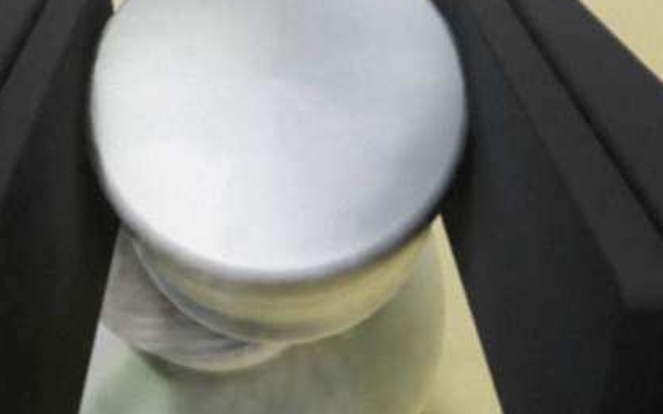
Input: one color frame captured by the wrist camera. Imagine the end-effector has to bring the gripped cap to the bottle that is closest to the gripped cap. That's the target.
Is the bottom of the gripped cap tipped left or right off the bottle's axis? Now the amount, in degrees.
1° left
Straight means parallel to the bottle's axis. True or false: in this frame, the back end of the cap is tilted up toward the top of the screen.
True
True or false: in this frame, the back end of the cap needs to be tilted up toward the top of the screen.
False
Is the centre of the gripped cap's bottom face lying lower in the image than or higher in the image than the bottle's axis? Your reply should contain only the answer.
higher
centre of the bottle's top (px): [200, 207]
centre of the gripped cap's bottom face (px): [278, 184]
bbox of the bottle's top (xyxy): [63, 77, 340, 360]
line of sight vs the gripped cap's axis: 20°
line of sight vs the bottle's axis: 14°
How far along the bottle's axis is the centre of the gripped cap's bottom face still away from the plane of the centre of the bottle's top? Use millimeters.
Can't tell exactly from nearly end-on: about 0 to 6 mm. A side view would help.
